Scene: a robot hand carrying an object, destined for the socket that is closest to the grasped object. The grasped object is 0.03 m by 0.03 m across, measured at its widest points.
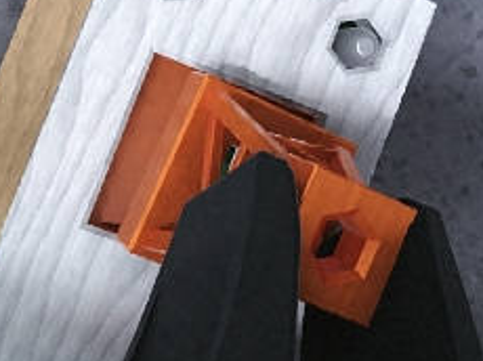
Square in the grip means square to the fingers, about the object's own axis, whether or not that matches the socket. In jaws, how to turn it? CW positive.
-1.7°
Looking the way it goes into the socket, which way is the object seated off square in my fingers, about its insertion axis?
Clockwise
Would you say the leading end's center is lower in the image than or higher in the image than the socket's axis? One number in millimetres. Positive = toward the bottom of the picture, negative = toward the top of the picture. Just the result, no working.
3
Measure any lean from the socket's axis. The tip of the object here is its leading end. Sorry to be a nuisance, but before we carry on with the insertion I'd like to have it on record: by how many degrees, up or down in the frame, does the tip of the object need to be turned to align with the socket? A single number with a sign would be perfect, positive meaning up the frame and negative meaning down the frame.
-4.8°
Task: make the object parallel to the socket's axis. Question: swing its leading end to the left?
No
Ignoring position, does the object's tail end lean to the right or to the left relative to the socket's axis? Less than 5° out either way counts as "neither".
Right
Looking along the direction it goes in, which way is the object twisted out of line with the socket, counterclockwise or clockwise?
It's twisted 3.0° clockwise out of line.
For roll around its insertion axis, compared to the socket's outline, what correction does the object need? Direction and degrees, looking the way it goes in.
Counterclockwise 3.0°
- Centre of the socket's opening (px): (206, 170)
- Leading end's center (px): (230, 187)
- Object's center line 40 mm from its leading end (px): (340, 245)
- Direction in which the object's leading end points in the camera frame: [-0.39, -0.10, 0.92]
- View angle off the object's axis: 24.1°
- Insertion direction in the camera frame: [-0.20, -0.02, 0.98]
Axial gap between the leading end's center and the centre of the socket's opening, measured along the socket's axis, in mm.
Unclear from nearly end-on: roughly 0 to 11 mm. A side view would help.
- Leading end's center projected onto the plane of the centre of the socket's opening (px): (226, 184)
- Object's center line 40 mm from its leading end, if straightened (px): (282, 223)
